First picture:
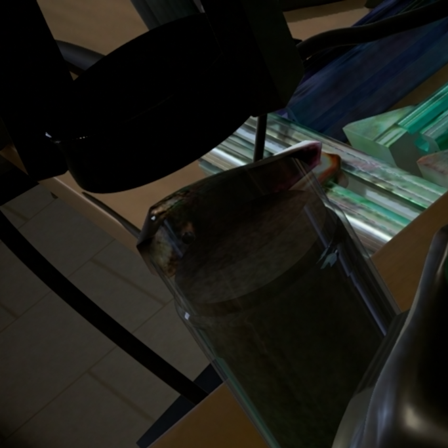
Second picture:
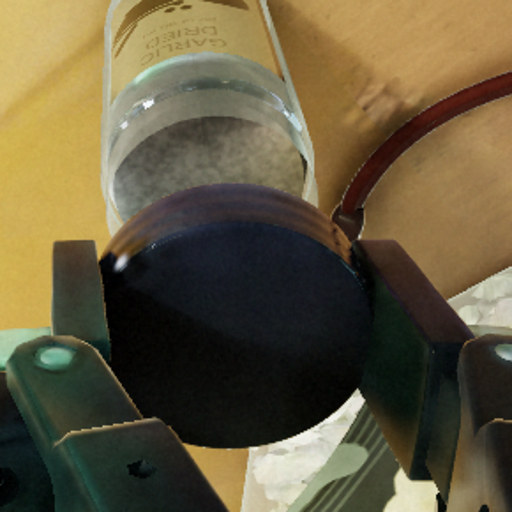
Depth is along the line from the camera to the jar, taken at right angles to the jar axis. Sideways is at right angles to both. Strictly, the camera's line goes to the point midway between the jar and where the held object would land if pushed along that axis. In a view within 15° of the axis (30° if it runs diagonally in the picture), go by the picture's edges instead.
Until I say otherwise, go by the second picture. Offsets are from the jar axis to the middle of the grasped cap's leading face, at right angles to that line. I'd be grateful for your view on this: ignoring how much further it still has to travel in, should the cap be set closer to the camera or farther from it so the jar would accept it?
closer
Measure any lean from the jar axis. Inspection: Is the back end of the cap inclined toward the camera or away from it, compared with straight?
The back end is inclined 2° toward the camera.
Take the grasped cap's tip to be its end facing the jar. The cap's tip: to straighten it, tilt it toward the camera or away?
Toward, by 2°.
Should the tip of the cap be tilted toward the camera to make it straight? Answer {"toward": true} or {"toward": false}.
{"toward": true}
